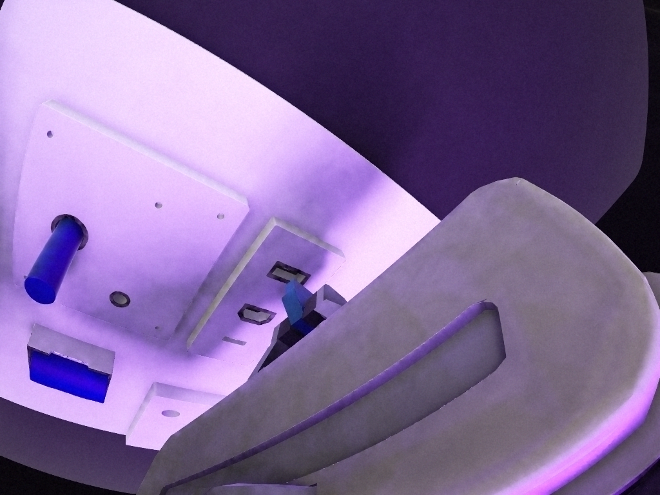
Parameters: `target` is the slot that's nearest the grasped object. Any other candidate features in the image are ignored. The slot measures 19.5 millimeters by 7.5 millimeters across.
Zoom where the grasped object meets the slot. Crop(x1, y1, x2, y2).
crop(260, 260, 370, 370)
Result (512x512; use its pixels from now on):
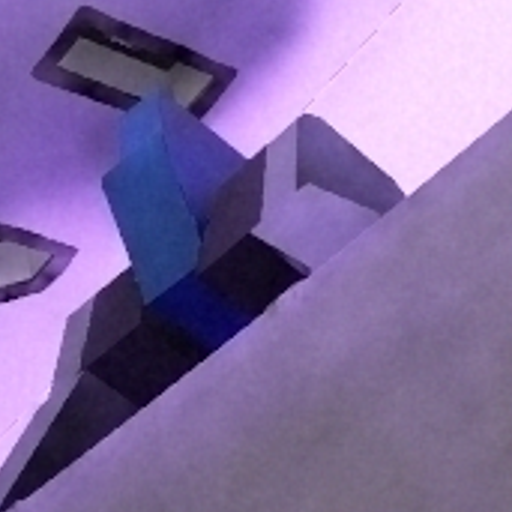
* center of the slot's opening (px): [137, 73]
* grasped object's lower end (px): [194, 148]
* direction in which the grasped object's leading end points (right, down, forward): [-0.13, -0.48, 0.87]
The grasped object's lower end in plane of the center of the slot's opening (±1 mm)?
no
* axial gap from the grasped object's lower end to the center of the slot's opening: 12.4 mm
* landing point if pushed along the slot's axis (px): [171, 77]
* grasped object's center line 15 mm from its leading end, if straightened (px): [226, 243]
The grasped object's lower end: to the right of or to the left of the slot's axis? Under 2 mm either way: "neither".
right
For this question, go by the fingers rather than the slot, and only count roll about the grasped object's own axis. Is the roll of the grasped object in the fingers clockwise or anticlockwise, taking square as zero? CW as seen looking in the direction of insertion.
clockwise
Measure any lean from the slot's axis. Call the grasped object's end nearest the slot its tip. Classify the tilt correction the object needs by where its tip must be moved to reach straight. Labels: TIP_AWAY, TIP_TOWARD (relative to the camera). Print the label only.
TIP_TOWARD
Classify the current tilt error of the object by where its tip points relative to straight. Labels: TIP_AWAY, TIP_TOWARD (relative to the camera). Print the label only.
TIP_AWAY
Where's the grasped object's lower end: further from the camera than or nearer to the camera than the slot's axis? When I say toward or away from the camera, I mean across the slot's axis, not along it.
further
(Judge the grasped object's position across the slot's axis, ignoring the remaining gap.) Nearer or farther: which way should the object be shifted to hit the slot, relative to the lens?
Nearer
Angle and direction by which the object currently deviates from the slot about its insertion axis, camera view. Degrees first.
11° clockwise
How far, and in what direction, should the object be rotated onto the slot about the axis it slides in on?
11 degrees counterclockwise
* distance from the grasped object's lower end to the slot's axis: 4.5 mm
